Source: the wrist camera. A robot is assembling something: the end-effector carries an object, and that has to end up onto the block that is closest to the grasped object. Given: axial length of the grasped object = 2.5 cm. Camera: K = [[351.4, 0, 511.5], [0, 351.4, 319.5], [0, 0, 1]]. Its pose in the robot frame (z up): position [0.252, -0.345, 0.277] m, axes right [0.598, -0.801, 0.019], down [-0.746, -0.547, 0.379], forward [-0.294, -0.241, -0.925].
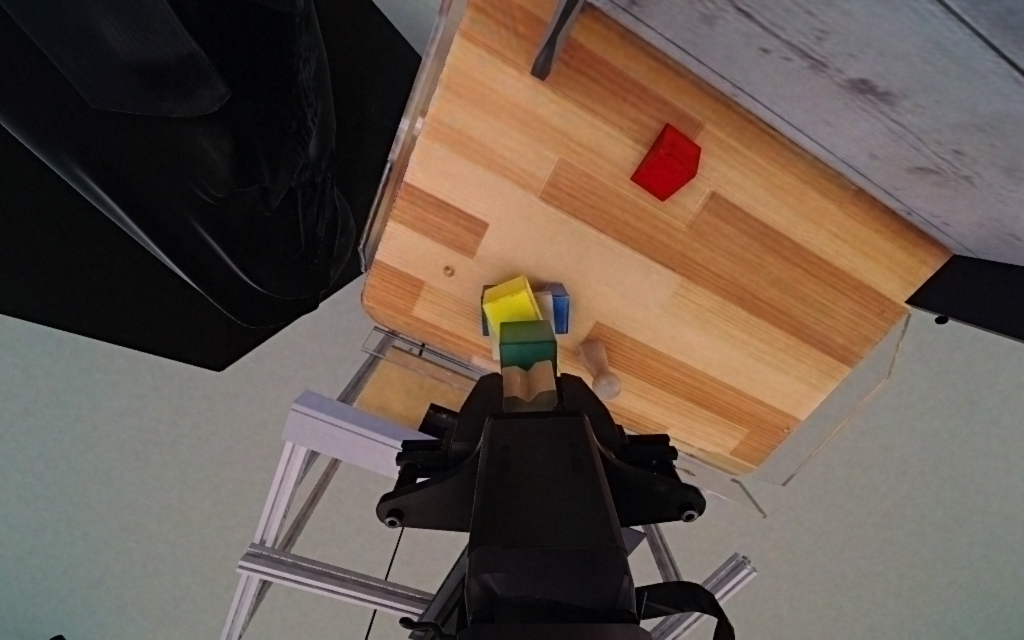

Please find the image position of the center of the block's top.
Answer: (528,367)
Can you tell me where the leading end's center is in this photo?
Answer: (530,384)
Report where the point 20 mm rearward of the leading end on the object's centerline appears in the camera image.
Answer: (531,409)
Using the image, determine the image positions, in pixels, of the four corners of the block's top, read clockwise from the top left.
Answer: (498,344), (557,340), (557,389), (502,392)
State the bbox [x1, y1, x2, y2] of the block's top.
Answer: [498, 340, 557, 392]
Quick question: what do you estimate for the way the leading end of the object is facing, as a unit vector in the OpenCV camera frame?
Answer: [0.01, -0.40, 0.92]
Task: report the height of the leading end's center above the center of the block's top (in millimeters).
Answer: 8.1 mm
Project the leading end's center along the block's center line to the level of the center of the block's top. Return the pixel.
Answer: (529,376)
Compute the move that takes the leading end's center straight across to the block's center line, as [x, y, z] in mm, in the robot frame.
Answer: [3.9, 3.2, 0.0]
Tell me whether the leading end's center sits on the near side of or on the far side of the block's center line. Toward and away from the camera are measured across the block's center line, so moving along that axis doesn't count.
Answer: Far side
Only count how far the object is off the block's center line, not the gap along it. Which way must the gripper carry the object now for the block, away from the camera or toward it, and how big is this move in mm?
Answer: Toward the camera, 5.0 mm.
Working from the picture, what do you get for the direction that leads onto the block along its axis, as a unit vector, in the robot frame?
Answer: [0.00, 0.00, -1.00]
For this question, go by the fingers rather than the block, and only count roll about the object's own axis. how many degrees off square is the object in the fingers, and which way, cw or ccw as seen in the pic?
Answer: 9° ccw
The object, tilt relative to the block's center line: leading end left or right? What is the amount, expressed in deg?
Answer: Right, 2°
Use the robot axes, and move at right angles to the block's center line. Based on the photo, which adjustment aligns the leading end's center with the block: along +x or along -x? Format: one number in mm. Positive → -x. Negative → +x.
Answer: -3.9
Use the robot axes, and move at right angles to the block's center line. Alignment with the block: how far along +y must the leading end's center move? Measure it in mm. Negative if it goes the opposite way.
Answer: +3.2
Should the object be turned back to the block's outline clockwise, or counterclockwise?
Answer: clockwise
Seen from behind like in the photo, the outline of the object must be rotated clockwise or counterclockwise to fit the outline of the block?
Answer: clockwise
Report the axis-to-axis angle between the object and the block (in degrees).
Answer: 2°
